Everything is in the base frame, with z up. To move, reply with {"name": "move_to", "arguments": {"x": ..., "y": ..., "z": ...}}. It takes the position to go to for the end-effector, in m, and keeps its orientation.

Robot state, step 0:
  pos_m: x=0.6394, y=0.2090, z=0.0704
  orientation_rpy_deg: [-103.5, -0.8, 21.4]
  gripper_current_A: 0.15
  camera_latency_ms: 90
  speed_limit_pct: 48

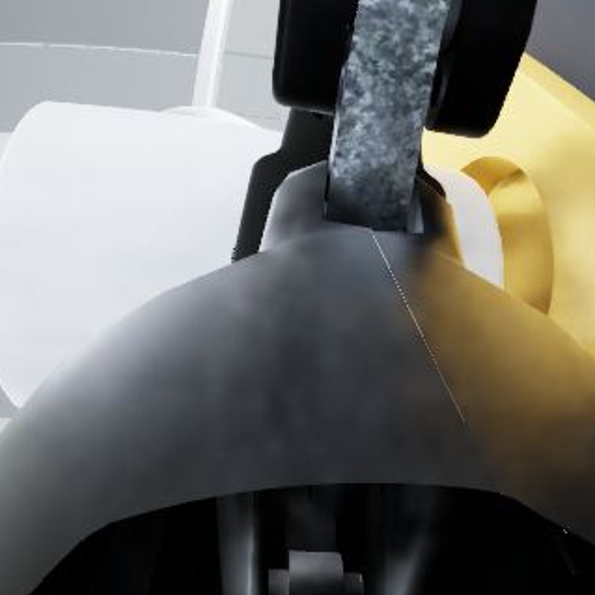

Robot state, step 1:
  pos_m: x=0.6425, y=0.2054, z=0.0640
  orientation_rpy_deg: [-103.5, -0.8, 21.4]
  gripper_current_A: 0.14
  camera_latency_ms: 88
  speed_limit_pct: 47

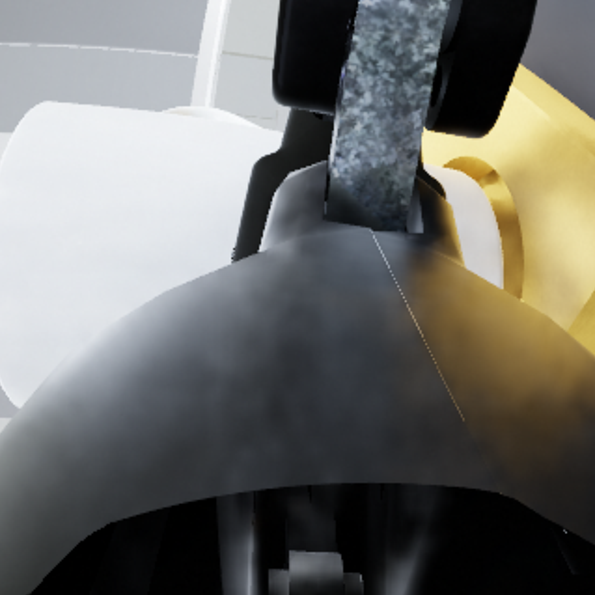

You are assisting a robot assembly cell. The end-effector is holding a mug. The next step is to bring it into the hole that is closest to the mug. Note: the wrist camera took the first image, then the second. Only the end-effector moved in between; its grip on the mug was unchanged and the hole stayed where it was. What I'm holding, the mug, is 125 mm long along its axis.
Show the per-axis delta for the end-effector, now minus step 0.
x=0.0031, y=-0.0036, z=-0.0064
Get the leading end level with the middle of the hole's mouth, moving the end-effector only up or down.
{"name": "move_to", "arguments": {"x": 0.6425, "y": 0.2054, "z": 0.0617}}
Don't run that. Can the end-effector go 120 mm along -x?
{"name": "move_to", "arguments": {"x": 0.5225, "y": 0.2054, "z": 0.0640}}
